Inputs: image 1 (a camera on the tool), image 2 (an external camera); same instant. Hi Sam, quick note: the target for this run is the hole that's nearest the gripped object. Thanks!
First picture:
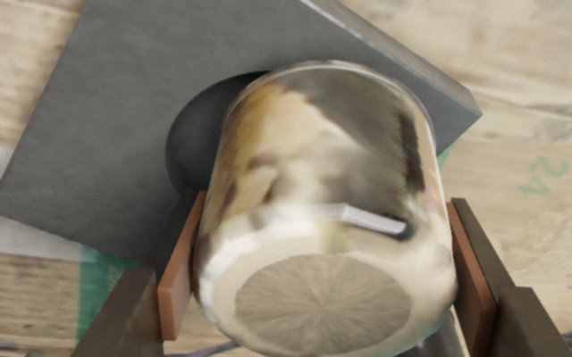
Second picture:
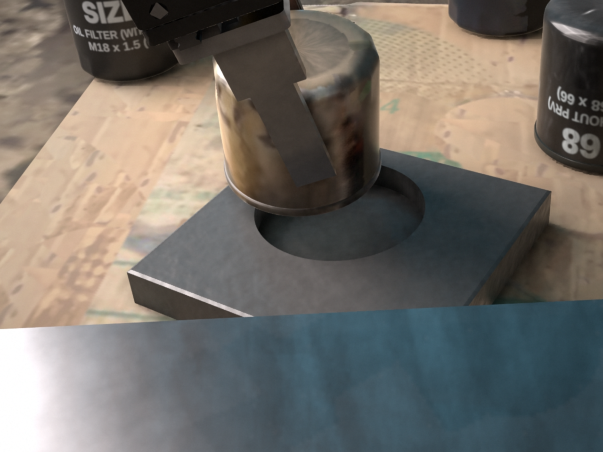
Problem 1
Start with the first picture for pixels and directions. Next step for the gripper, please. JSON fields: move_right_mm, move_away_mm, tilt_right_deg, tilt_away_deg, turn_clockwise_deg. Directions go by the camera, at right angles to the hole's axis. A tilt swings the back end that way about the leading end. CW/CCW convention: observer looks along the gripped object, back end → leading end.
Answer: {"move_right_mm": -18.7, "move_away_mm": 12.1, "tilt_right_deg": 7, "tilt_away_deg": -1, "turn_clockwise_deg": 0}

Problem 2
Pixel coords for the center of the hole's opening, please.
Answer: (270, 161)

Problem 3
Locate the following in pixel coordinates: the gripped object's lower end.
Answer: (325, 148)

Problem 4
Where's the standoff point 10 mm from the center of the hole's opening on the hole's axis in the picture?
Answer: (271, 180)

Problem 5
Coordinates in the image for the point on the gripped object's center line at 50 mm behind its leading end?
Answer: (322, 275)

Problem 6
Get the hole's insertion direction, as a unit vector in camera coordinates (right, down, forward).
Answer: [-0.06, -0.66, 0.75]

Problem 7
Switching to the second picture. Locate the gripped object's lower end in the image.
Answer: (302, 166)

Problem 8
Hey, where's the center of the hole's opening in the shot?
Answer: (339, 207)

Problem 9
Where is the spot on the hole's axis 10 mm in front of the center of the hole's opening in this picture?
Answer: (337, 187)

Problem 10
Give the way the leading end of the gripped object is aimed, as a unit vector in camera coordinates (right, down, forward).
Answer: [0.05, 0.72, 0.69]

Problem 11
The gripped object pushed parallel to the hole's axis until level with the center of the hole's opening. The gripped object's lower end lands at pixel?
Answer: (305, 187)

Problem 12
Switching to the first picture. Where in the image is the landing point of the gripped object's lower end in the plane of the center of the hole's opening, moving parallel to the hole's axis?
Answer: (321, 127)

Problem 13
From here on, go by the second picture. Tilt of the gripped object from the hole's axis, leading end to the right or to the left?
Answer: Left

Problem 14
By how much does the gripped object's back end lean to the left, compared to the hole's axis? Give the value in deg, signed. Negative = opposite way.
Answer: -2

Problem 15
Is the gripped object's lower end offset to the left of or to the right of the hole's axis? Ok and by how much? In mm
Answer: Left, 13.8 mm
